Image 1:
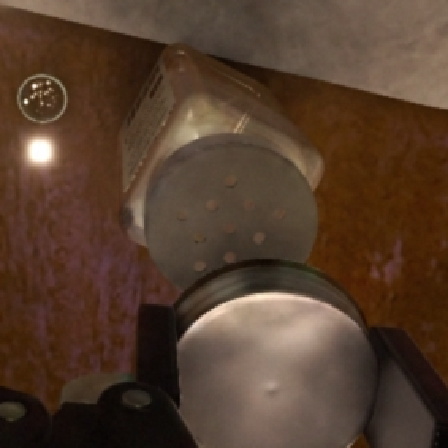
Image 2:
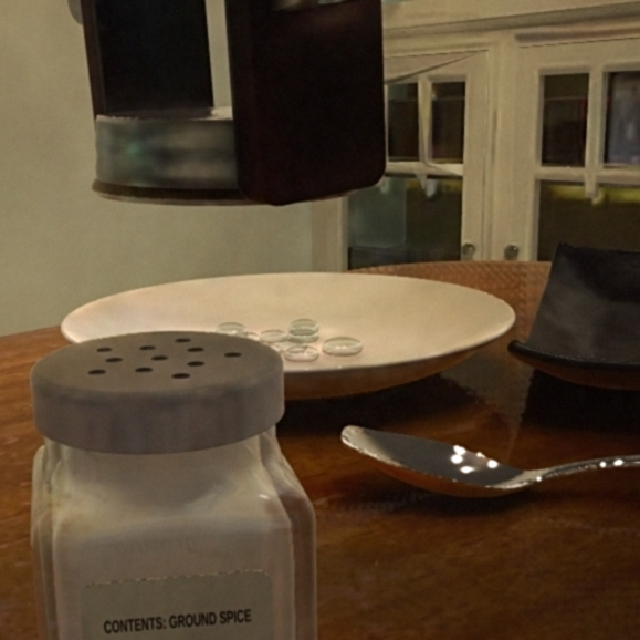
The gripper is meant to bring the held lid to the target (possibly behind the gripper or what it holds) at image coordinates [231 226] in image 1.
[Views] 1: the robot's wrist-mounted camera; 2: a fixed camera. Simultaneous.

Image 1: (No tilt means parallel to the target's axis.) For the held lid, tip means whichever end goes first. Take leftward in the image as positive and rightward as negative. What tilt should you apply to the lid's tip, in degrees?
2°
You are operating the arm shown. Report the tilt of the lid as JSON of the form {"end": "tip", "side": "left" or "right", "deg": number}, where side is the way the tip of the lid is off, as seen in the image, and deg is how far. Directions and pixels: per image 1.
{"end": "tip", "side": "right", "deg": 2}
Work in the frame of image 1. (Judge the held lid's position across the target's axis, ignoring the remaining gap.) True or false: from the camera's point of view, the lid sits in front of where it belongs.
False
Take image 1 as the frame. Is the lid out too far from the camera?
Yes
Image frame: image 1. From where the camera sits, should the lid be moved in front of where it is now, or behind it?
in front
